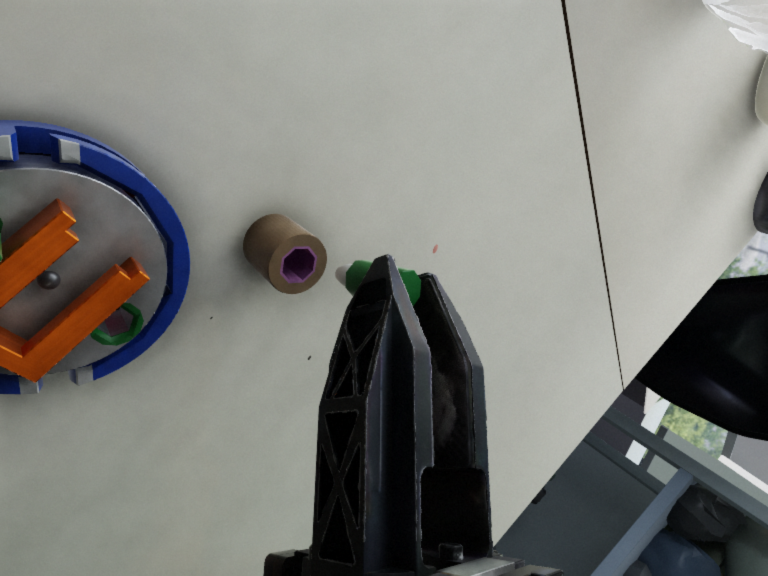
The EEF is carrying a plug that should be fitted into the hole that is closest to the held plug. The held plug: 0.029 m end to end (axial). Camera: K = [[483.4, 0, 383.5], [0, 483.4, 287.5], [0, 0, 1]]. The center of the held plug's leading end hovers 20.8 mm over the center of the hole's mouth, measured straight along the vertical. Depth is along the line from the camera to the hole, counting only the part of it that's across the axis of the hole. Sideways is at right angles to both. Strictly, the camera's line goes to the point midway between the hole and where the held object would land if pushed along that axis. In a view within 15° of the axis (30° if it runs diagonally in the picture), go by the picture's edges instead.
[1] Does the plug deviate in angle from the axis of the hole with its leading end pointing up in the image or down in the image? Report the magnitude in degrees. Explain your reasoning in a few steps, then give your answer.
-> Leading end at (340, 273)
20 mm back along its center line: (384, 284)
If it were straight, that would be at (377, 301)
The difference has a component of 17.2 px up in the image
At about 3.53 px/mm, that's 17.2 / 3.53 = 4.9 mm
Its back end leans asin(4.9 / 20) = 14° that way, so its leading end points down in the image
So: 14 degrees down
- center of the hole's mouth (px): (298, 264)
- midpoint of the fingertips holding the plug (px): (395, 266)
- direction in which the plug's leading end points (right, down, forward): [-0.69, -0.18, 0.70]
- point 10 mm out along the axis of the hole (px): (313, 276)
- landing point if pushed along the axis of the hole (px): (308, 249)
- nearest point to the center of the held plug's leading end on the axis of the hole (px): (329, 290)
